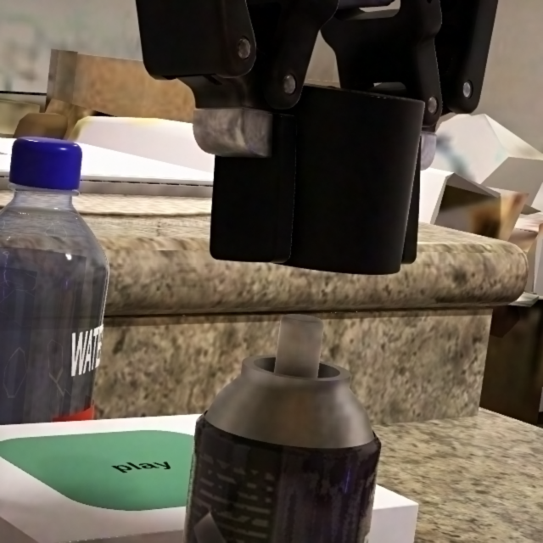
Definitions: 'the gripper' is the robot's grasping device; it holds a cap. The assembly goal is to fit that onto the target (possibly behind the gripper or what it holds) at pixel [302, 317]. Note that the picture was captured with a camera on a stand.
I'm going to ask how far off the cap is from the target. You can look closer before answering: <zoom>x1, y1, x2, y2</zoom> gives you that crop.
<zoom>130, 130, 430, 430</zoom>
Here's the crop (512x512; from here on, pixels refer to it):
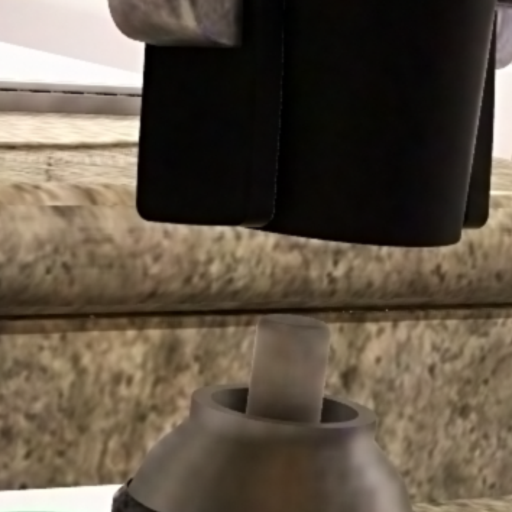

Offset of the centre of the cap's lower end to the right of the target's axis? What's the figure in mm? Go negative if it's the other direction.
-1.1

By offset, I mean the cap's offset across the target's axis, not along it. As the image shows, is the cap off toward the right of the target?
No

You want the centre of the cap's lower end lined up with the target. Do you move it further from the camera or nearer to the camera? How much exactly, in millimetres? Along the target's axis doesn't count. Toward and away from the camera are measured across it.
2.9 mm nearer

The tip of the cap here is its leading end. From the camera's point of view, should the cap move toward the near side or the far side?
Toward the near side.

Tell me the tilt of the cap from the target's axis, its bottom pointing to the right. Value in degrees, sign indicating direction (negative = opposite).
-1

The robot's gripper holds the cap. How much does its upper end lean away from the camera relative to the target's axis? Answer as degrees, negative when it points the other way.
1
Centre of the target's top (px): (295, 319)
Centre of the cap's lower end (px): (301, 217)
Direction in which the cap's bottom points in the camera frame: [-0.14, 0.98, 0.13]
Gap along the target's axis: 16.2 mm
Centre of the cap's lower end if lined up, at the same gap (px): (307, 220)
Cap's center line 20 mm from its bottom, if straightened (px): (316, 93)
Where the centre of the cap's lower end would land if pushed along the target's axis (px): (288, 316)
